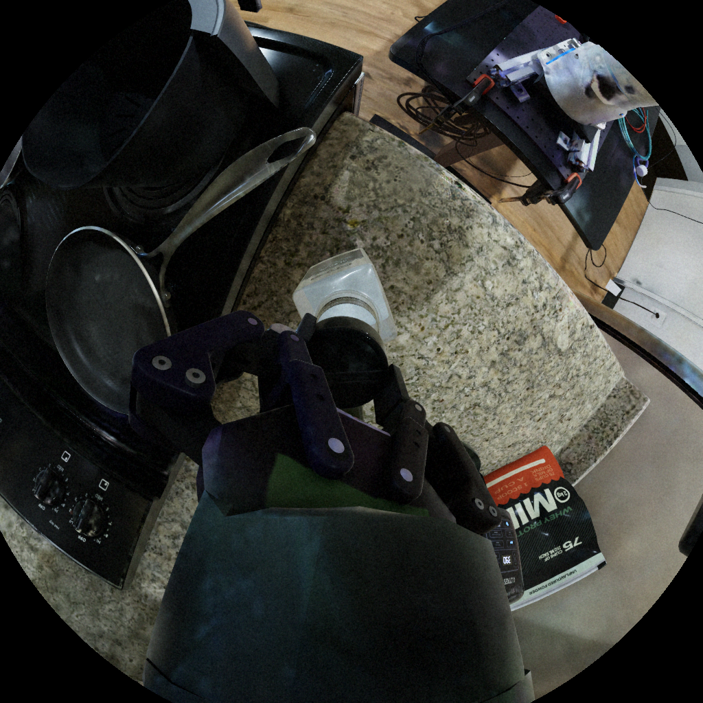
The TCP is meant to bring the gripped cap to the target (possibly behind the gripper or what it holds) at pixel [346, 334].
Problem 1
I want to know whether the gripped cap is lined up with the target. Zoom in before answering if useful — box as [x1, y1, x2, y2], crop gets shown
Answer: [250, 260, 390, 400]
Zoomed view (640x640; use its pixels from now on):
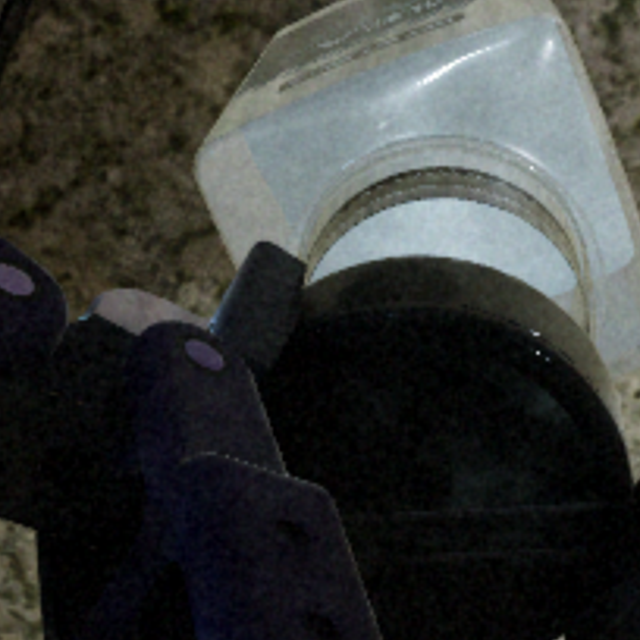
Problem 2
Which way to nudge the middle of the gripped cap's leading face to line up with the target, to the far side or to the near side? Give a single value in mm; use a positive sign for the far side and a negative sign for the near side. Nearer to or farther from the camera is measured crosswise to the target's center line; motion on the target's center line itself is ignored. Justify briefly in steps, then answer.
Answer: Leading end at (423, 440), target at (443, 337)
Gap along the axis ≈ 28.6 mm
Pushed straight on, it lands at (424, 353)
Its miss has a component of 15.7 px to the far side
Scale that way ≈ 5.77 px/mm
Offset = 15.7 / 5.77 = 2.7 mm
Final answer: -2.7
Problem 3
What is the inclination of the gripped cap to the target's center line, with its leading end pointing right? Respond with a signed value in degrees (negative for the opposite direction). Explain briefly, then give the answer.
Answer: Leading end at (423, 440)
10 mm back along its center line: (419, 477)
If it were straight, that would be at (423, 477)
The difference has a component of 3.8 px left
At about 7.66 px/mm, that's 3.8 / 7.66 = 0.5 mm
Its rear end leans asin(0.5 / 10) = 3° that way, so its leading end points right
Final answer: 3
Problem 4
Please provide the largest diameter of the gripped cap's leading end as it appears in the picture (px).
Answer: 394
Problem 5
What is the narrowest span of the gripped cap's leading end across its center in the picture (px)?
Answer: 347
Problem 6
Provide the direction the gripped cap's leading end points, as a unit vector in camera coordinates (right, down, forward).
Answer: [0.02, -0.46, 0.89]
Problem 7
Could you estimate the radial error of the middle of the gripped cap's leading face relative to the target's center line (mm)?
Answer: 4.1
